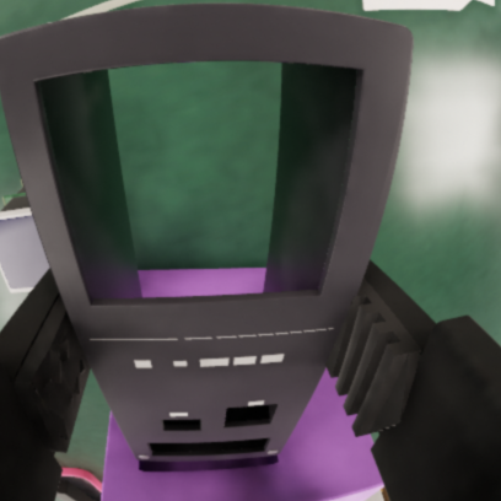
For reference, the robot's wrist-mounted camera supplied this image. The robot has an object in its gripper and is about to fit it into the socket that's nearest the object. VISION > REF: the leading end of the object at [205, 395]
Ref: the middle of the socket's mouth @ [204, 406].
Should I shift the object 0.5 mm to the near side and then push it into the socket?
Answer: Not yet. Tilt the object's rear end 2.6° right and 4.5° to the far side, pivoting on its leading end. Turn it 2.2° counterclockwise, as seen from its rear end. Then make that move, and slide it straight in.

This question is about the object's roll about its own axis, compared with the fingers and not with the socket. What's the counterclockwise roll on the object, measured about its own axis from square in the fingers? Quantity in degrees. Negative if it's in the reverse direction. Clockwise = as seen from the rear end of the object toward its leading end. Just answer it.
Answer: -0.9

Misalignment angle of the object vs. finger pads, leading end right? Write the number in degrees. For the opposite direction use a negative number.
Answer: -0.4

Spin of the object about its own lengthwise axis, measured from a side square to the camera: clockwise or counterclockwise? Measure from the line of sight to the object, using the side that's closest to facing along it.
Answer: counterclockwise

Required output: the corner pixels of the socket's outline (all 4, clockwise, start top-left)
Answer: [144, 356], [254, 352], [279, 463], [138, 471]

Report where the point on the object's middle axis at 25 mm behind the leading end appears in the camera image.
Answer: [206, 348]

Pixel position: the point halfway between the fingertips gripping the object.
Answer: [205, 269]

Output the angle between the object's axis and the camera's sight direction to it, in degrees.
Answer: 28.7

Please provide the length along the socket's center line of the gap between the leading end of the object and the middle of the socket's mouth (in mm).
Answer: 6.1

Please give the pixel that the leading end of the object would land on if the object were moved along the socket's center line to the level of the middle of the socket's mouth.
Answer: [204, 405]

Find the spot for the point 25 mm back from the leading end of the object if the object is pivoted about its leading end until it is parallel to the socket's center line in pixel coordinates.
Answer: [211, 342]

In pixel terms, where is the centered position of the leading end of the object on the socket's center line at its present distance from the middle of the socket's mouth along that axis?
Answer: [206, 396]
